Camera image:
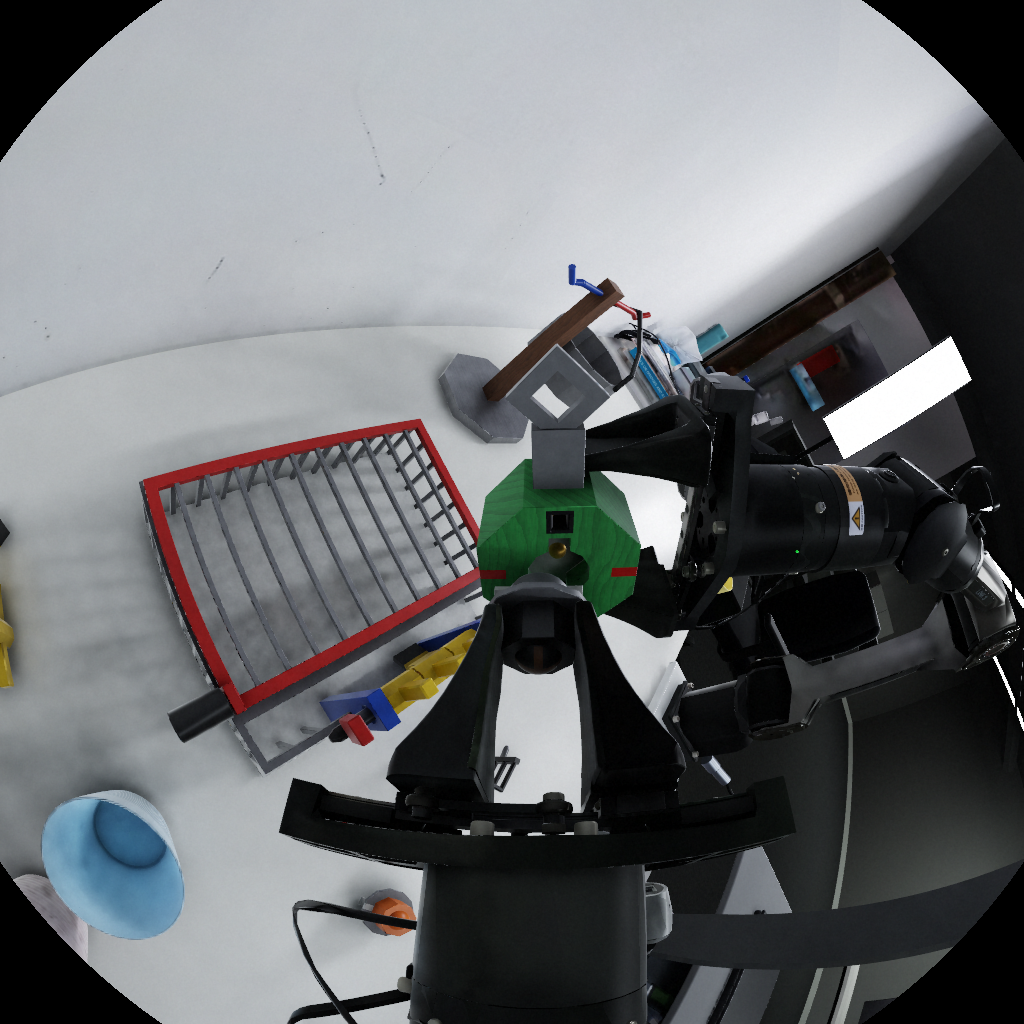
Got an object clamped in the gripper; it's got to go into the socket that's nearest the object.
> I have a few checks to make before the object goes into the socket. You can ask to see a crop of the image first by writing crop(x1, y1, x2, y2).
crop(460, 470, 690, 700)
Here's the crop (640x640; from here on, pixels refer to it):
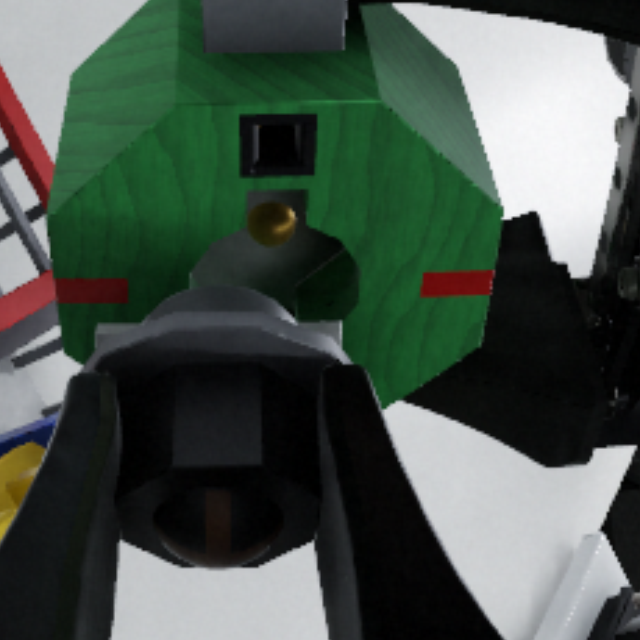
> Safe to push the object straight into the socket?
Not yet. Tilt the object's back end 5.6 deg towards the camera, pivoting on its leading end. Shift the object 8.6 mm right and 2.0 mm towards the camera. Then guide it straight in.
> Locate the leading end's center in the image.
(218, 332)
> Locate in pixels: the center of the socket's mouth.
(276, 287)
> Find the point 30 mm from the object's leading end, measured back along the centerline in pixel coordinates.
(218, 508)
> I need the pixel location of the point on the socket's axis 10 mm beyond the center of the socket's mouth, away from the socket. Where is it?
(278, 334)
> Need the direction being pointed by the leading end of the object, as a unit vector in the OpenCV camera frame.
[0.04, -0.64, 0.77]
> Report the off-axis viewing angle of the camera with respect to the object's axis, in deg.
50.2 deg
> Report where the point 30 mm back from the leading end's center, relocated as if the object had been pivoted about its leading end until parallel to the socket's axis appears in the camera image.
(219, 495)
